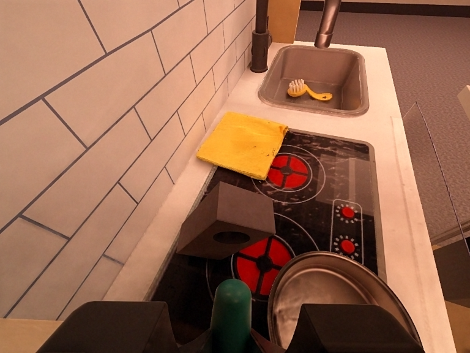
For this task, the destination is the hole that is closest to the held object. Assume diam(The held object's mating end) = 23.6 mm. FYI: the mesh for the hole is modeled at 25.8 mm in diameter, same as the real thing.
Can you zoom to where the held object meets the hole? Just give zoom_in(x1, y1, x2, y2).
zoom_in(150, 153, 350, 353)
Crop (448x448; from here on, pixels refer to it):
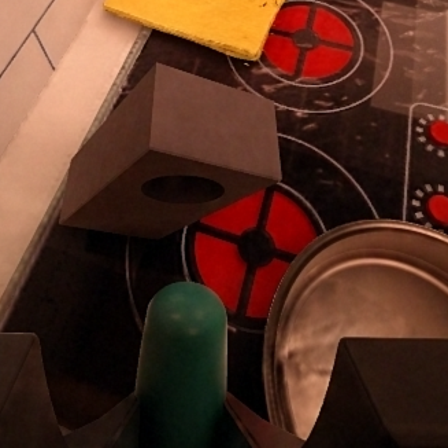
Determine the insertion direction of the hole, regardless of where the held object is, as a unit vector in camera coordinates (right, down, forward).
[0.02, -0.81, 0.59]
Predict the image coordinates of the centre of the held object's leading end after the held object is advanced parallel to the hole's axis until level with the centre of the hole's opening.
(189, 196)
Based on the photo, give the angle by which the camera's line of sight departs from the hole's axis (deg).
71.1 deg
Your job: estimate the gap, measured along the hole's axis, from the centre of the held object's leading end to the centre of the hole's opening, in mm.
25.8 mm
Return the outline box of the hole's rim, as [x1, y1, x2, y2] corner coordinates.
[141, 175, 224, 204]
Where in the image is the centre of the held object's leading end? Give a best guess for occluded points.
(187, 287)
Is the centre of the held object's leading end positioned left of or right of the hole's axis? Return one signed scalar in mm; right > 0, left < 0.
2.2
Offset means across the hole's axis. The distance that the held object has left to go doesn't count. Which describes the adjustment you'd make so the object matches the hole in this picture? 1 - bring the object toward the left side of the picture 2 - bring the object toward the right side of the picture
1
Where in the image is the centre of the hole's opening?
(182, 190)
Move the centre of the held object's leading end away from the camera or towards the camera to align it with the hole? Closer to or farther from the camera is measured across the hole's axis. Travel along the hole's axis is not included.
towards
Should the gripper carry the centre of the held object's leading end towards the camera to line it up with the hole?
yes
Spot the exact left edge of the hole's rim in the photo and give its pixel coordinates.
(140, 189)
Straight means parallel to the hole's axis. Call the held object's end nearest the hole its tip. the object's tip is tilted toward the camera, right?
yes
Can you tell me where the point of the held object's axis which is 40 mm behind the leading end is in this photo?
(181, 436)
